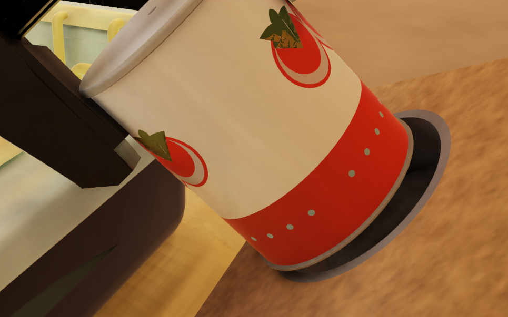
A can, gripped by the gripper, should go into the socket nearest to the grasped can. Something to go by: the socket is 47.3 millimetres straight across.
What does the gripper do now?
Shift the can 4 mm right. Then slide it straight in.
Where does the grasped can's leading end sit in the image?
(333, 190)
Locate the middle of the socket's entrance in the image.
(355, 191)
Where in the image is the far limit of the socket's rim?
(325, 161)
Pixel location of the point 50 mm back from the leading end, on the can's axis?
(183, 42)
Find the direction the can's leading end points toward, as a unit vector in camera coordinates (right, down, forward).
[0.68, 0.67, 0.29]
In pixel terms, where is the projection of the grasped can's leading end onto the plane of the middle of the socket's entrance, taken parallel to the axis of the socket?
(343, 201)
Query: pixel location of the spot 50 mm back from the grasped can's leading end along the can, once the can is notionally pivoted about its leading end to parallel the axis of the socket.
(185, 40)
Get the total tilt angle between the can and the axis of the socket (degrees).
1 degree
